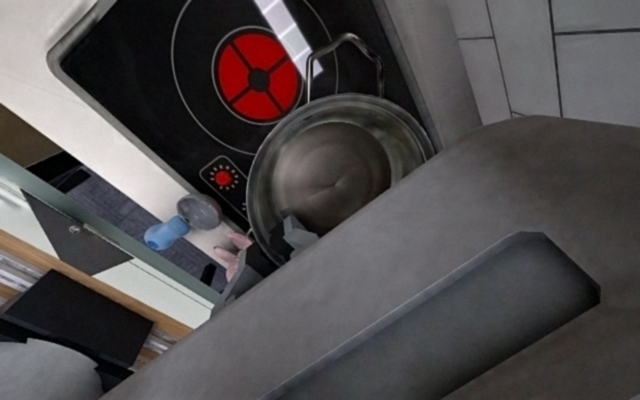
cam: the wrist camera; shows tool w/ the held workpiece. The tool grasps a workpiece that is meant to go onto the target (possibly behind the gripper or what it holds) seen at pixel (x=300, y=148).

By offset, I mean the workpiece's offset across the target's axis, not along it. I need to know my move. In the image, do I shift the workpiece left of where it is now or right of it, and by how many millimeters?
Left of it, 17.6 mm

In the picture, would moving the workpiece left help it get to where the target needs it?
Yes

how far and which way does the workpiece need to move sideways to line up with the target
17.6 mm left

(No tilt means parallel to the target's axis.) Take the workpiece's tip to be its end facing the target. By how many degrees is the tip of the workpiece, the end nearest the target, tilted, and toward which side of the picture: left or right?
8° to the left

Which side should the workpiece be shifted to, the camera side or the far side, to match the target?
The camera side, 7.6 mm.

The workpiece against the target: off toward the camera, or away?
away

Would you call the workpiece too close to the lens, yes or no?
No

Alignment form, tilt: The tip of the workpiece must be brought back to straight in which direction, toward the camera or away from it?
The tip must be brought back 11° toward the camera.
